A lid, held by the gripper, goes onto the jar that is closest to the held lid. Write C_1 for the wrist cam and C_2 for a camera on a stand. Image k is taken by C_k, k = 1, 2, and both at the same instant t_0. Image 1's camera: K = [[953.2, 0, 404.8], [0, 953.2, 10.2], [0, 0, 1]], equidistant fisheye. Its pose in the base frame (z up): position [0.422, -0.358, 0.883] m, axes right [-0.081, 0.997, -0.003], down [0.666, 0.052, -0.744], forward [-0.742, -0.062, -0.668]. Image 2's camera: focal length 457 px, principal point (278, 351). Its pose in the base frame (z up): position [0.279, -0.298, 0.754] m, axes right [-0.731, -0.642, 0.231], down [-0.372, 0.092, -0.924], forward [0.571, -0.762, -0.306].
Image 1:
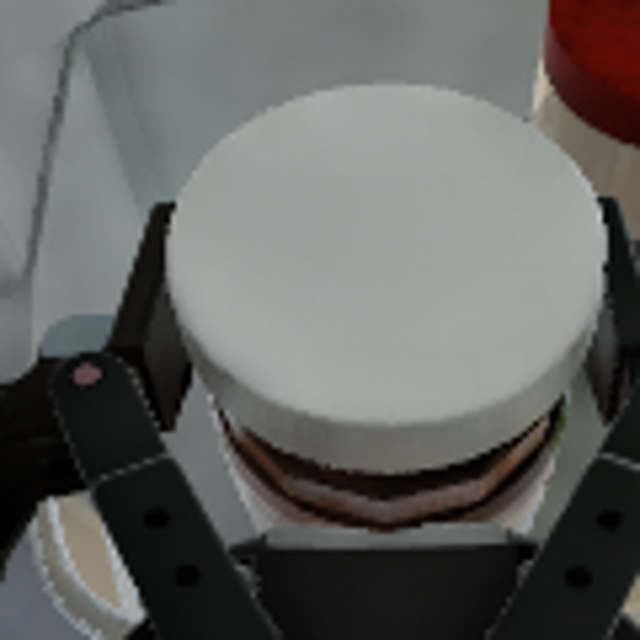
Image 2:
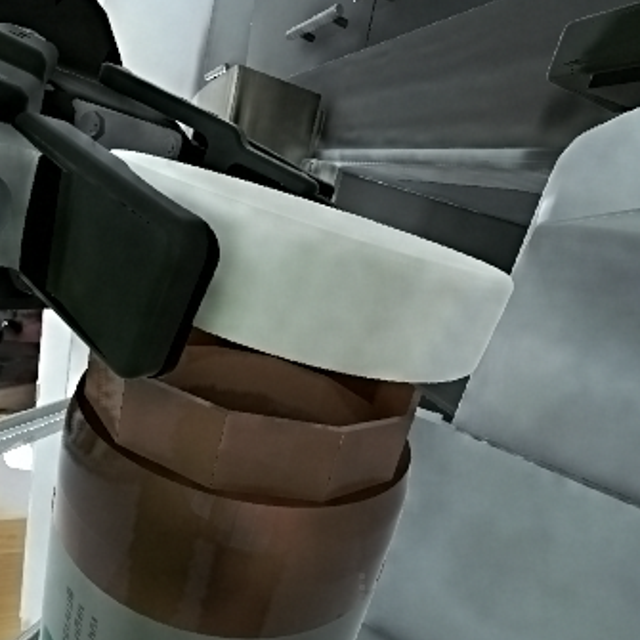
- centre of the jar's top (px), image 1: (388, 333)
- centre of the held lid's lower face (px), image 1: (387, 284)
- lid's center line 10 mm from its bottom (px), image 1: (386, 250)
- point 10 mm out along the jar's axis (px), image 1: (387, 306)
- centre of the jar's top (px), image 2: (264, 347)
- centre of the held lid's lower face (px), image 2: (289, 290)
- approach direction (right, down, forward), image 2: [-0.23, 0.92, 0.31]
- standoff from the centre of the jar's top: 13 mm
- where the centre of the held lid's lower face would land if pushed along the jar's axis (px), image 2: (273, 351)
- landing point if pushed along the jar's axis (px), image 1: (388, 321)

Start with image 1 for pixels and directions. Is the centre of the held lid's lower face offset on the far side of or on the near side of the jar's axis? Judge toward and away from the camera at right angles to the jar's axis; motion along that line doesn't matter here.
far side

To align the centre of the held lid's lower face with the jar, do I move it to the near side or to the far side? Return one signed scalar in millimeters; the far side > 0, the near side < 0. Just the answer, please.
-3

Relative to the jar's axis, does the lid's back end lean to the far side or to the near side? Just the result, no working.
far side

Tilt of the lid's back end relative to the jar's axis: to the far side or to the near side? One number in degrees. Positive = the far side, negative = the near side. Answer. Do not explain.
+4
